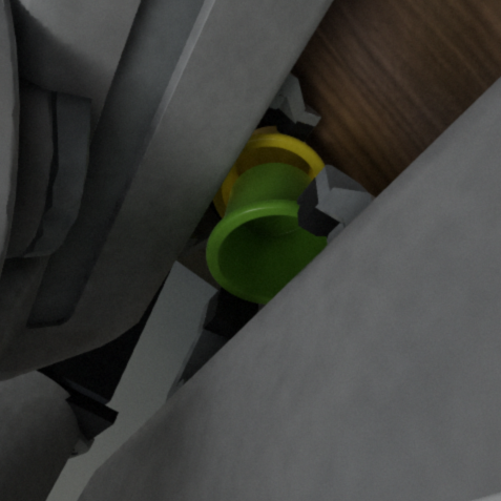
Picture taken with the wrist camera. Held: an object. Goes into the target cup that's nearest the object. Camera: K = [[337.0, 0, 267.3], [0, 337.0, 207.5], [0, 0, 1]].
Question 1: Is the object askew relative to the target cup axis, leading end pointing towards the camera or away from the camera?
Towards
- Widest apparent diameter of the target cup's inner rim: 97 px
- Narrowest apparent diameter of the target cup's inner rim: 87 px
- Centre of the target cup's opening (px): (270, 193)
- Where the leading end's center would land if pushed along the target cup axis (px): (274, 195)
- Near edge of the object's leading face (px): (277, 161)
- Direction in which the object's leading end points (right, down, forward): [-0.01, -0.60, 0.80]
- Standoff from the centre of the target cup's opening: 5 mm
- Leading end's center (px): (273, 201)
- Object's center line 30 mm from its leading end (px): (276, 247)

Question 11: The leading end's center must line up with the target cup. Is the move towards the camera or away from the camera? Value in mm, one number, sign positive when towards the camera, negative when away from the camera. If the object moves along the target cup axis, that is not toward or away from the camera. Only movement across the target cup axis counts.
1

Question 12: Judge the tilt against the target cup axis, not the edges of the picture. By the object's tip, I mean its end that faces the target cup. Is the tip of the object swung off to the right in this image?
No.
